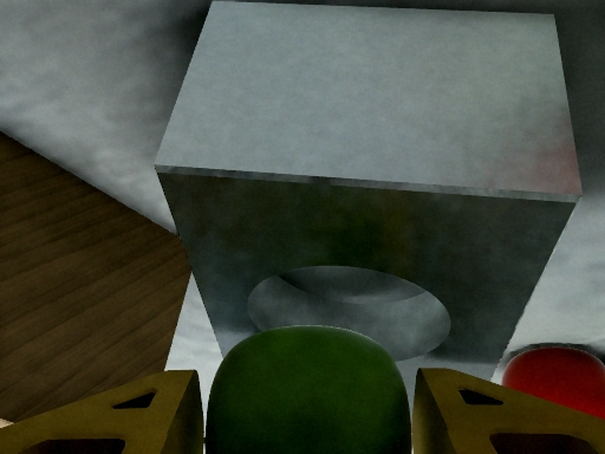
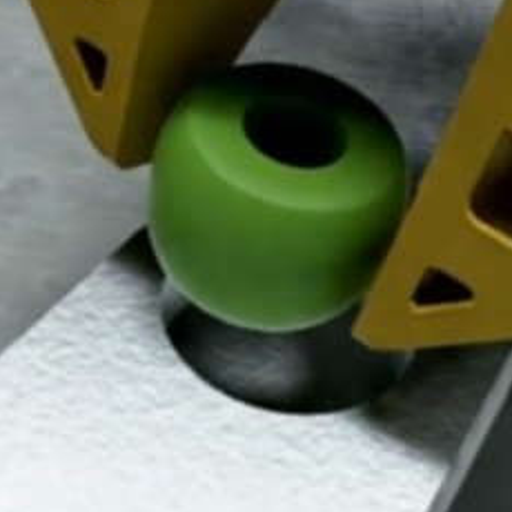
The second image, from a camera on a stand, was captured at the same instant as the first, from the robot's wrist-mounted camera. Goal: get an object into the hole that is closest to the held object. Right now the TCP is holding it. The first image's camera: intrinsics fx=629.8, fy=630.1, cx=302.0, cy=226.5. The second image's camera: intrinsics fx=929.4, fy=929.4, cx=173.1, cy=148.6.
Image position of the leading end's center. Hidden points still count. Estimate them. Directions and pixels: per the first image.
[307, 359]

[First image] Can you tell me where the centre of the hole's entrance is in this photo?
[347, 320]

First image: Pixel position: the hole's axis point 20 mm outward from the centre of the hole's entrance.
[333, 451]

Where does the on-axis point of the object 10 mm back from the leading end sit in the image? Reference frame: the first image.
[308, 426]

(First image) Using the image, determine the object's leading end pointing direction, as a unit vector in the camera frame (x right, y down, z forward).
[0.00, -0.81, 0.58]

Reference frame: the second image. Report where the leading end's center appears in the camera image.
[255, 250]

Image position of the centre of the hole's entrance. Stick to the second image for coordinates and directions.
[287, 307]

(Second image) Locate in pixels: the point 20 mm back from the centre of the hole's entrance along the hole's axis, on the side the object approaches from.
[311, 183]

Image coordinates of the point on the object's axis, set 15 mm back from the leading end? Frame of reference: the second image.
[285, 161]

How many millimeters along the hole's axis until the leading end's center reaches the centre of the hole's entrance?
6.9 mm

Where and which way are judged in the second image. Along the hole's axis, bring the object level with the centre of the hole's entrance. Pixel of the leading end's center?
[249, 290]

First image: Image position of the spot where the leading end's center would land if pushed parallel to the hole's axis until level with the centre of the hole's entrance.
[313, 318]

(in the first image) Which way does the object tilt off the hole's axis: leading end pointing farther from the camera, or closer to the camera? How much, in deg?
0°

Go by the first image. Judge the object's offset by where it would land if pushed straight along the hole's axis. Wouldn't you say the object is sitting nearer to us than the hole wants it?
No

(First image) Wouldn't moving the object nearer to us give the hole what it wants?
Yes

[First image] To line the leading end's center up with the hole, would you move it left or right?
Right

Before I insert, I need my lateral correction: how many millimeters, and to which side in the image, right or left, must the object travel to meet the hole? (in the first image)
5.2 mm, right

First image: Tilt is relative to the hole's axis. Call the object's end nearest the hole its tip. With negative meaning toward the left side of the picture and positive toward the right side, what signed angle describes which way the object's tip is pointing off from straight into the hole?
-8°

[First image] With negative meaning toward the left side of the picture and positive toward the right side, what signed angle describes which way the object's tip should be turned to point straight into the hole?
+8°
